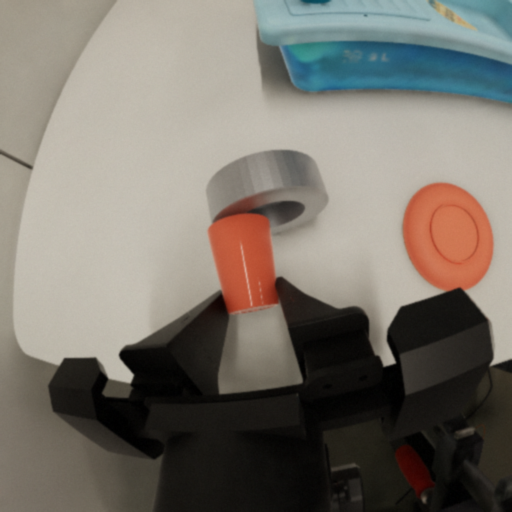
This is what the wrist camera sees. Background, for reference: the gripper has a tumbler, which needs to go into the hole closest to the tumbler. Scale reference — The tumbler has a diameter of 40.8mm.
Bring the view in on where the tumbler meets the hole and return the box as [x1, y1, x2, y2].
[150, 100, 370, 320]
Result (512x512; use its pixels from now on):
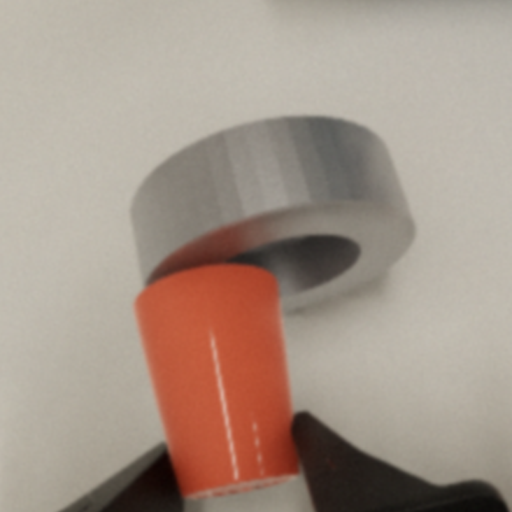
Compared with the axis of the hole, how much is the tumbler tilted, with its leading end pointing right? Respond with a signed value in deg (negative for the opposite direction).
+2
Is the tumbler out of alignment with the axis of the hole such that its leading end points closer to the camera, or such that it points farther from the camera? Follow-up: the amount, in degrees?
Farther, 3°
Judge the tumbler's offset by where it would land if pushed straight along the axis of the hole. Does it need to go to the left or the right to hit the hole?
right
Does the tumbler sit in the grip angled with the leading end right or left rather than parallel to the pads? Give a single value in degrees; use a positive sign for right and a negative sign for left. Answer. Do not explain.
-1
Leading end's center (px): (205, 297)
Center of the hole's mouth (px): (283, 271)
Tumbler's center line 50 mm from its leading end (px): (239, 476)
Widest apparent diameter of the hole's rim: 161 px
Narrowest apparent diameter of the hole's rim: 56 px
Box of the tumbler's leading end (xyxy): [132, 263, 277, 325]
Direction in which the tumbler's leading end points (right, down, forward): [-0.19, -0.94, 0.28]
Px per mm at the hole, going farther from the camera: 1.2
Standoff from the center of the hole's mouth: 2.7 mm
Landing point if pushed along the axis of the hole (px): (203, 288)
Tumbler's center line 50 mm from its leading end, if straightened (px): (245, 475)
